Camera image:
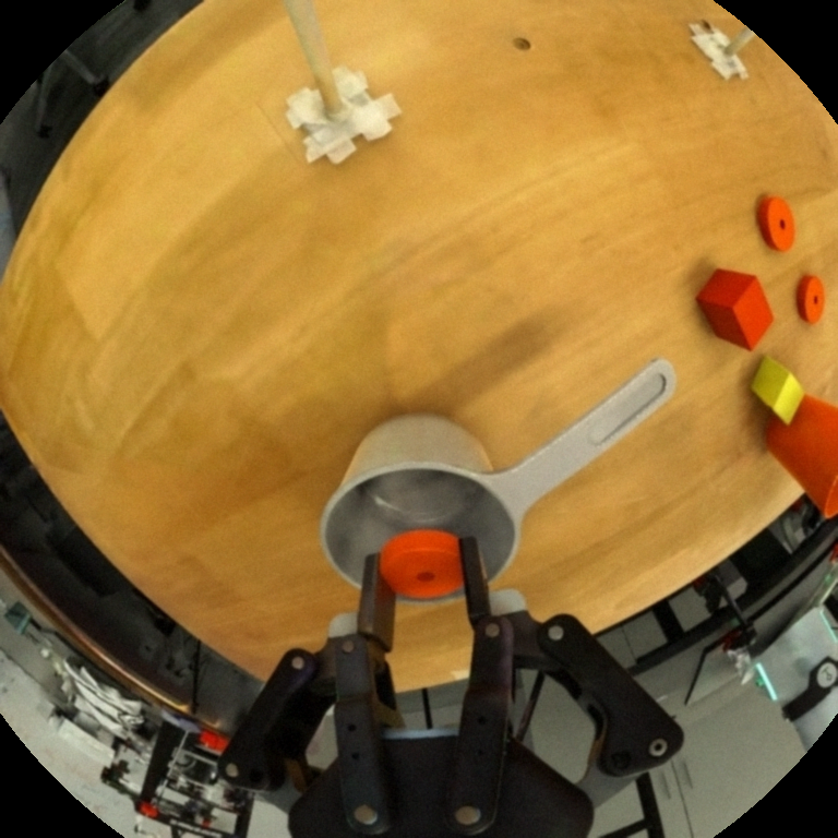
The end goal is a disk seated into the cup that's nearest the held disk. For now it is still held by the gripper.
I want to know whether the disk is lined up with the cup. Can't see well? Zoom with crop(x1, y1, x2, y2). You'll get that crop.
crop(200, 360, 590, 750)
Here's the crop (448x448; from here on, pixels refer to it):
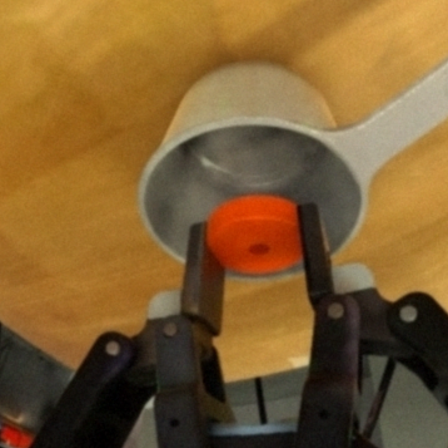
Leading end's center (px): x=257, y=226
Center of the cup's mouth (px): x=252, y=216
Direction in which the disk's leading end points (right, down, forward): [-0.02, -0.53, 0.85]
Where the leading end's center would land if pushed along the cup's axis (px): x=257, y=218
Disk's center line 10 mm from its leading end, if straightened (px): x=257, y=247
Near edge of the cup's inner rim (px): x=252, y=125
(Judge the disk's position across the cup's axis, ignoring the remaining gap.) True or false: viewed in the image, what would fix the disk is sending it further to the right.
False
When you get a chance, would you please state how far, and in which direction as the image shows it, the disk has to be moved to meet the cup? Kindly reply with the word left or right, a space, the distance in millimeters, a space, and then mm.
left 2 mm
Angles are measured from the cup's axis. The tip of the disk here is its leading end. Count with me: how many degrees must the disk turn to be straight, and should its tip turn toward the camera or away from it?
7 degrees, away from the camera.
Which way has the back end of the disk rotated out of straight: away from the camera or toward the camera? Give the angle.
Away from the camera, 7°
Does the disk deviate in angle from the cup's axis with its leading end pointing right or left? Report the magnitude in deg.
Left, 2 deg
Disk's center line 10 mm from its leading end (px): x=258, y=249
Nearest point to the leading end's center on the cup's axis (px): x=252, y=224
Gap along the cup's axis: 4 mm
